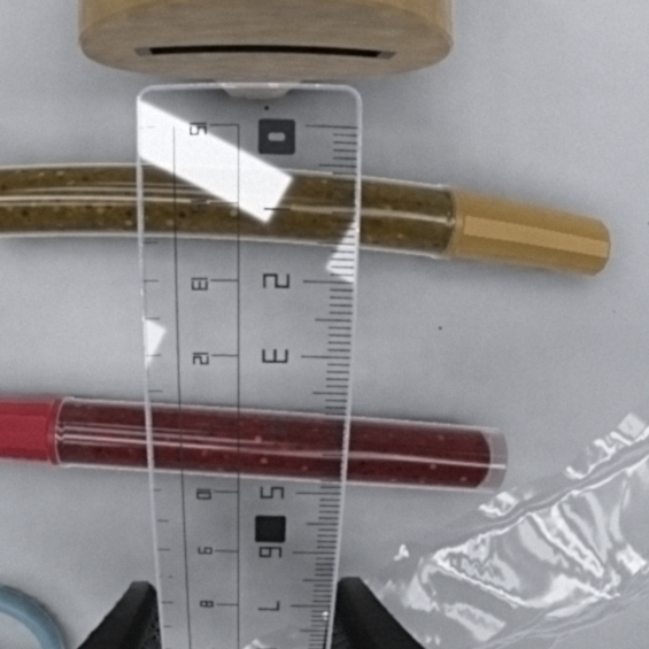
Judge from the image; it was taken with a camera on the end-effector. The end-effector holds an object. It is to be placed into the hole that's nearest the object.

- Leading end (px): [248, 83]
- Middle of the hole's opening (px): [265, 48]
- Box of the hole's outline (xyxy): [148, 47, 383, 57]
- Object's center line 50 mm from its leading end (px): [246, 454]
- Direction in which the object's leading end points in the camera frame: [0.00, -0.91, -0.41]
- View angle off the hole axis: 76 deg
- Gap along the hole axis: 0.0064 m
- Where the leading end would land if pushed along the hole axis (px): [248, 36]
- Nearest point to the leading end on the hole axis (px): [265, 92]
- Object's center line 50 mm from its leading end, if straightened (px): [248, 456]
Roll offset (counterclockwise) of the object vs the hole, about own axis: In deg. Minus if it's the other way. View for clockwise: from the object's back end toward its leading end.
3
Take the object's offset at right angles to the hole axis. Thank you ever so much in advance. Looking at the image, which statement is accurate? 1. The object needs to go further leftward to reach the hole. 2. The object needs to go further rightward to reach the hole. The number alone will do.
2
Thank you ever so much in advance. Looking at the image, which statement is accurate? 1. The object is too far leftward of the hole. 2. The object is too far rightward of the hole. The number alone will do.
1
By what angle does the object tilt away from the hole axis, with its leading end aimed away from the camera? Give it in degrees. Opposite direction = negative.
-1
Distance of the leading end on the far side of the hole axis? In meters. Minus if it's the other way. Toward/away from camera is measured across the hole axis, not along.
-0.0072
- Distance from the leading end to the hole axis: 0.0075 m
